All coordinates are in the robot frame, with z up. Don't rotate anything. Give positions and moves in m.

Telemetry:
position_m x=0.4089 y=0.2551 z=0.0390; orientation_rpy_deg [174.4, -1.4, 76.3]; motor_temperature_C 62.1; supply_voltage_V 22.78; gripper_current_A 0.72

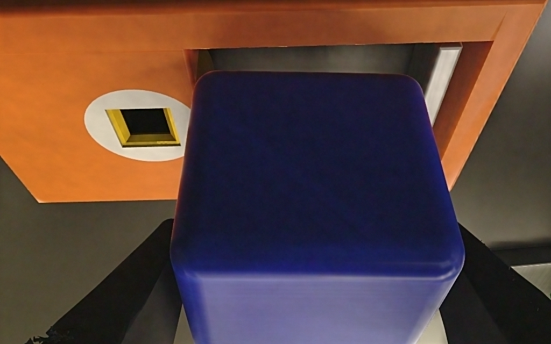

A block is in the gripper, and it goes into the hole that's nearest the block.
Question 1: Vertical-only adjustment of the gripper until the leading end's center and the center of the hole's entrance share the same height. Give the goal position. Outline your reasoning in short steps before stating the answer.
Now at x=0.4089 y=0.2551 z=0.0390
Move by x=0.0000 y=0.0000 z=-0.0050
x: 0.4089 + 0.0000 = 0.4089
y: 0.2551 + 0.0000 = 0.2551
z: 0.0390 - 0.0050 = 0.0340
=> x=0.4089 y=0.2551 z=0.0340

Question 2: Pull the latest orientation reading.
[174.4, -1.4, 76.3]
